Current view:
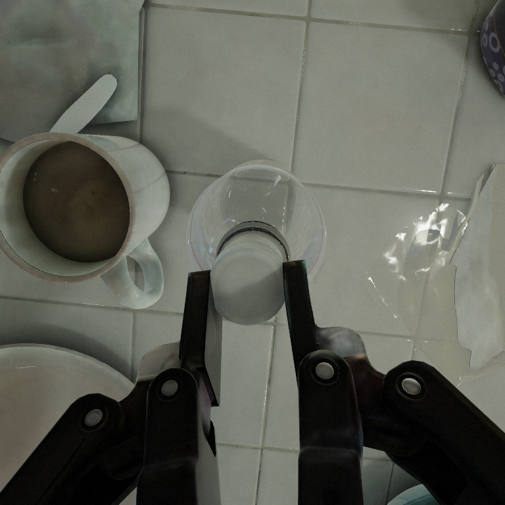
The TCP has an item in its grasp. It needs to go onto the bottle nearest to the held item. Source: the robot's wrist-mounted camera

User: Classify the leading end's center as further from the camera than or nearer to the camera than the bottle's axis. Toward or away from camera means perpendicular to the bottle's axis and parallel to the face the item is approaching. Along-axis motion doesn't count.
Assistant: Further
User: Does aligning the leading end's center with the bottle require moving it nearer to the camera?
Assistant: Yes
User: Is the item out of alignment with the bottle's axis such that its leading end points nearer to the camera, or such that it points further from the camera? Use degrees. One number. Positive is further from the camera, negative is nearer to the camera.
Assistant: 2
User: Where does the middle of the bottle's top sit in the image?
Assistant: x=252, y=266
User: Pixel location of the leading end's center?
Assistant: x=249, y=278
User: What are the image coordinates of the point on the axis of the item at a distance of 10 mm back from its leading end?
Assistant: x=247, y=285
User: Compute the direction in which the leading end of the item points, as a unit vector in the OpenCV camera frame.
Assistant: [0.03, -0.19, 0.98]
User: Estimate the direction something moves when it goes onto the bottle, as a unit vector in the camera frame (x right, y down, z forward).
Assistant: [0.03, -0.22, 0.97]
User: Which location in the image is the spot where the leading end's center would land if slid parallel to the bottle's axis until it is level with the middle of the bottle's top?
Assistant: x=249, y=274
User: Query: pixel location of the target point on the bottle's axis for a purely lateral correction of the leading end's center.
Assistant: x=251, y=269
